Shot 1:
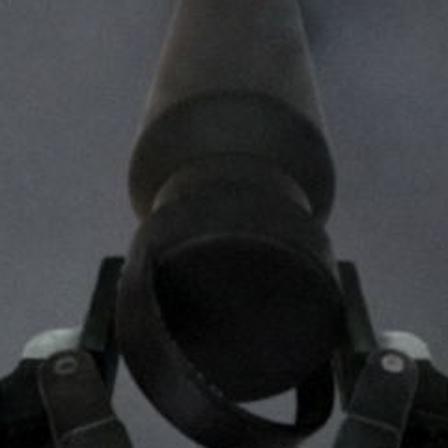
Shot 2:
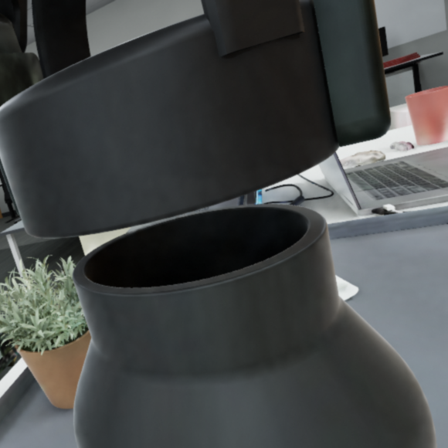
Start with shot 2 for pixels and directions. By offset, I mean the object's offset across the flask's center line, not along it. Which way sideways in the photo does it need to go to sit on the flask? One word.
right
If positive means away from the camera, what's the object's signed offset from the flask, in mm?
-3.2 mm
